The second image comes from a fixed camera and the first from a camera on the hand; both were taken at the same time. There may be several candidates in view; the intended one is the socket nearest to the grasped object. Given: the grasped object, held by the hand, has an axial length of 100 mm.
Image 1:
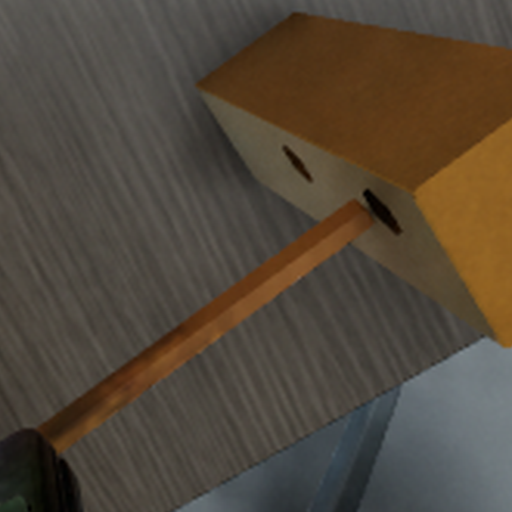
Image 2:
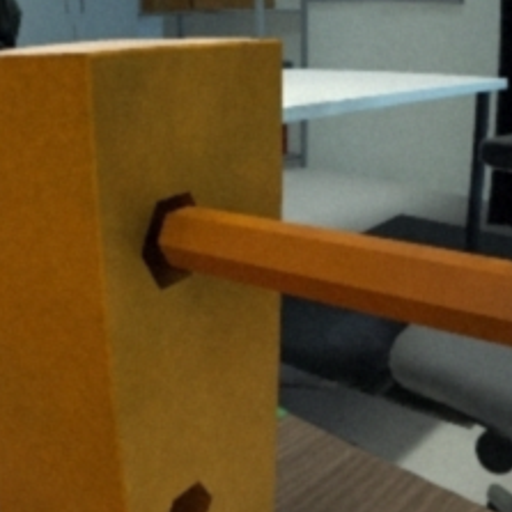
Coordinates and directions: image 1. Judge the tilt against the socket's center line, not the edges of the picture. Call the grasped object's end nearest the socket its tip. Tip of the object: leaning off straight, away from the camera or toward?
Away
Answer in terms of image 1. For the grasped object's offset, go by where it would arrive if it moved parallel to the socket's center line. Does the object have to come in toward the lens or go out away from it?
out
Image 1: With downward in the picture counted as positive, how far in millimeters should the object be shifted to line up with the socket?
+2 mm
